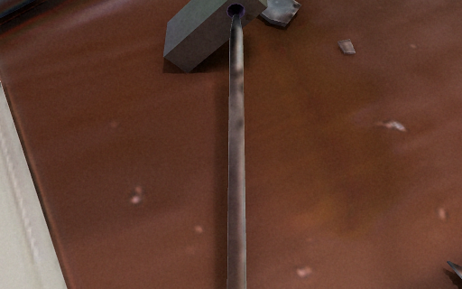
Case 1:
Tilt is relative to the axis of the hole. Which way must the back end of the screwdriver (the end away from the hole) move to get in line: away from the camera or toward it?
Toward it
